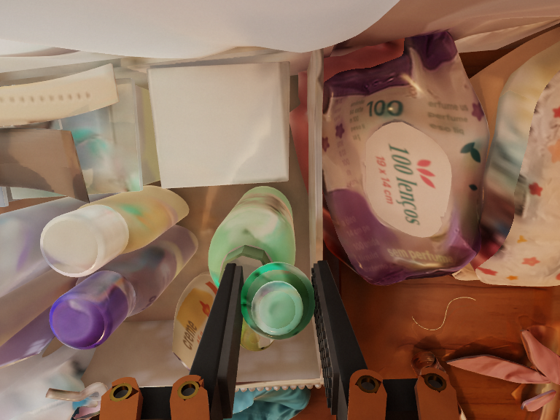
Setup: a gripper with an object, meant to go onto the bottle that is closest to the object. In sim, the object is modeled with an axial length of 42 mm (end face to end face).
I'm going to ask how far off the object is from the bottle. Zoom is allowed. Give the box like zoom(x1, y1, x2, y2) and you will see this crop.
zoom(170, 200, 380, 410)
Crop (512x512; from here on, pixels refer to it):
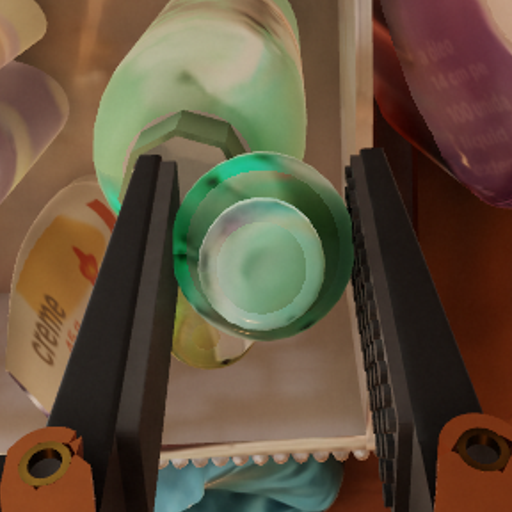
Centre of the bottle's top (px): [184, 192]
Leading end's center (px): [263, 236]
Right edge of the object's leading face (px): [346, 251]
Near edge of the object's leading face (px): [278, 152]
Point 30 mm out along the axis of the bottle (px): [165, 255]
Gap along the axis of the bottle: 11.8 mm
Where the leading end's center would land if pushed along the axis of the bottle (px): [264, 212]
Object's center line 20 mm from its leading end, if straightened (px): [260, 284]

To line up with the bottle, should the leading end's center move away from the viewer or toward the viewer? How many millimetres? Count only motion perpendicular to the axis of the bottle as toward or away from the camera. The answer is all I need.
1.4 mm toward

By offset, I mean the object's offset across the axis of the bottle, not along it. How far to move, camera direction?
1.4 mm toward the camera.

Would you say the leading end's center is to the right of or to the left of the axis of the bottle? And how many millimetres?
17.6 mm right

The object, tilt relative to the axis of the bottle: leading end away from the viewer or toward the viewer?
Away
